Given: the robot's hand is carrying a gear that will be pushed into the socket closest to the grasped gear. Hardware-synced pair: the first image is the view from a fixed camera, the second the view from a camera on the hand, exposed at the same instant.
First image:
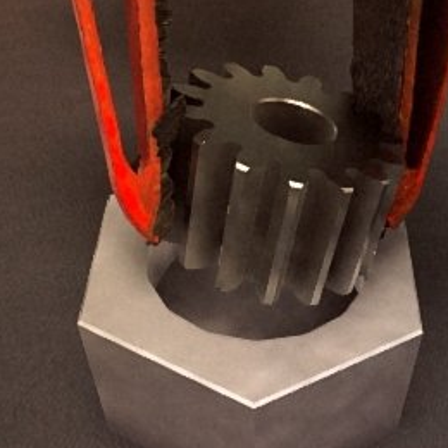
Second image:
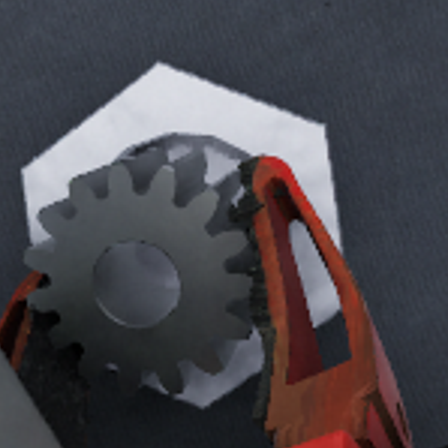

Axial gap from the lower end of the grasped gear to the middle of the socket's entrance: 4.5 mm
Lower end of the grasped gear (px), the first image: x=268, y=236
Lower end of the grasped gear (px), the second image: x=172, y=251
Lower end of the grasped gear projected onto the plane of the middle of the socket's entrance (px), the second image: x=174, y=248
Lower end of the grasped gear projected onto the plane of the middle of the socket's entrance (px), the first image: x=268, y=253

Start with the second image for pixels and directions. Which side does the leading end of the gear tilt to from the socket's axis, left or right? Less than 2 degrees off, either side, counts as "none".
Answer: Right

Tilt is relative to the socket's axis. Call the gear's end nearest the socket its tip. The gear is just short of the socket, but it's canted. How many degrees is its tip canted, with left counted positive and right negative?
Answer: -9°
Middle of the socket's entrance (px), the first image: x=258, y=259
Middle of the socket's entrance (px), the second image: x=182, y=239

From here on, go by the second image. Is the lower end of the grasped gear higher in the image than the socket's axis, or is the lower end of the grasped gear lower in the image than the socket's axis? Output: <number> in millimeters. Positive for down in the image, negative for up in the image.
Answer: 2.0

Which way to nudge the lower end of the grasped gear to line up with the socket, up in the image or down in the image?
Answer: Up

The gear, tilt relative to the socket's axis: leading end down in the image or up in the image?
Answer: Up
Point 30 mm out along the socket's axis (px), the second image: x=168, y=256
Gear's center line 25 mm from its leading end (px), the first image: x=293, y=121
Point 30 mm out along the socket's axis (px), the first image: x=258, y=127
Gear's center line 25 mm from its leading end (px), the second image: x=135, y=284

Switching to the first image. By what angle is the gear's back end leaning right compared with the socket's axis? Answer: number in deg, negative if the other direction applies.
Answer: 10

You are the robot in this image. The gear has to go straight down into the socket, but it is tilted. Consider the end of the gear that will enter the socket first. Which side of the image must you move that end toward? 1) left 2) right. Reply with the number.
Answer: 2
